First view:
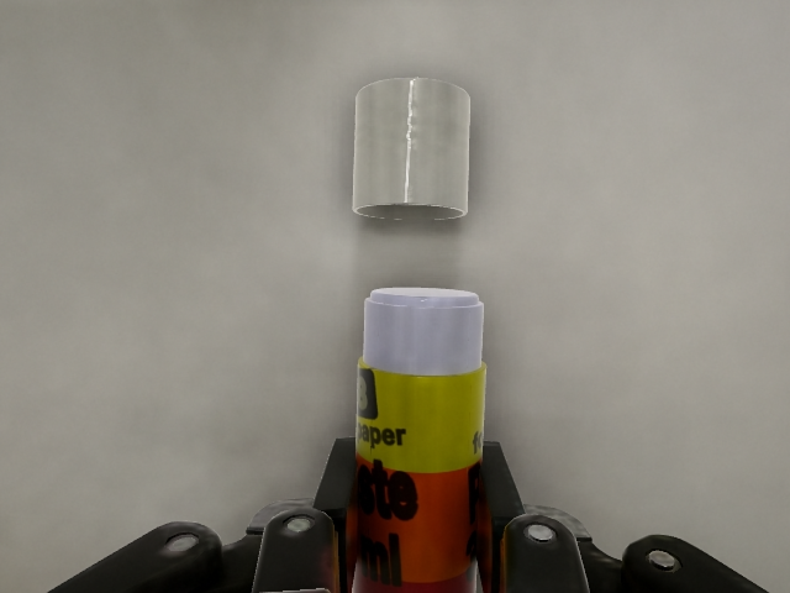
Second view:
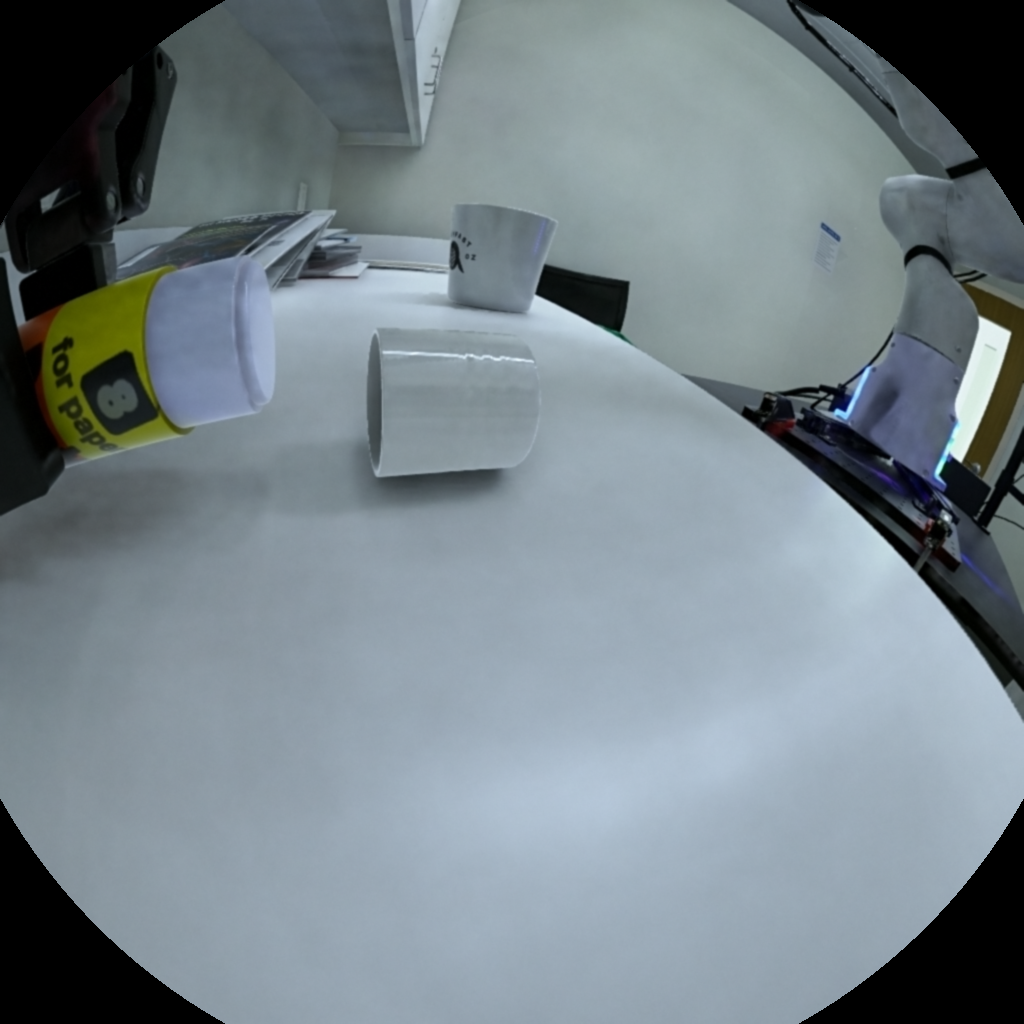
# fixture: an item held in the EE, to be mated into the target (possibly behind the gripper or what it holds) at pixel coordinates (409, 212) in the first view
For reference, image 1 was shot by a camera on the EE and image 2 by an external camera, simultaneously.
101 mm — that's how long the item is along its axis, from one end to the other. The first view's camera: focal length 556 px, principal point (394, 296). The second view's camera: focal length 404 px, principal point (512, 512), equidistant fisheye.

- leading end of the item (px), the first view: (424, 291)
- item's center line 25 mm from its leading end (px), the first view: (420, 400)
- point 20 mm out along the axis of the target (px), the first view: (407, 291)
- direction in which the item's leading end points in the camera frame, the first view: [0.03, -0.99, -0.10]
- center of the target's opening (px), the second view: (373, 402)
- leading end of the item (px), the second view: (264, 331)
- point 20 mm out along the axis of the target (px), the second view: (271, 409)
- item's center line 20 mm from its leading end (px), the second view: (158, 355)
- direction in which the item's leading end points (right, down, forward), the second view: [0.92, -0.17, 0.37]
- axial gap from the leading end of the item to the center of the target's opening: 20 mm
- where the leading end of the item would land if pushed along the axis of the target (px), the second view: (379, 326)
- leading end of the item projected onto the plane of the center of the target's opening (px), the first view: (427, 203)
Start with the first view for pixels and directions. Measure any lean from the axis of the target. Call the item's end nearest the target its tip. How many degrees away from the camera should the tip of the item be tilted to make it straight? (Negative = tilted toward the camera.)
5°
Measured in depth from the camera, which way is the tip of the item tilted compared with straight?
Toward the camera
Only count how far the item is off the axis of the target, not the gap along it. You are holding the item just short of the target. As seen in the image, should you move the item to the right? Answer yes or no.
No
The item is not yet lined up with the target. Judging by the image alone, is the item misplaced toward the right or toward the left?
Toward the right
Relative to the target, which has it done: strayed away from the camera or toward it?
toward
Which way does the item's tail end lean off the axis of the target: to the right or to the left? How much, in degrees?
0°
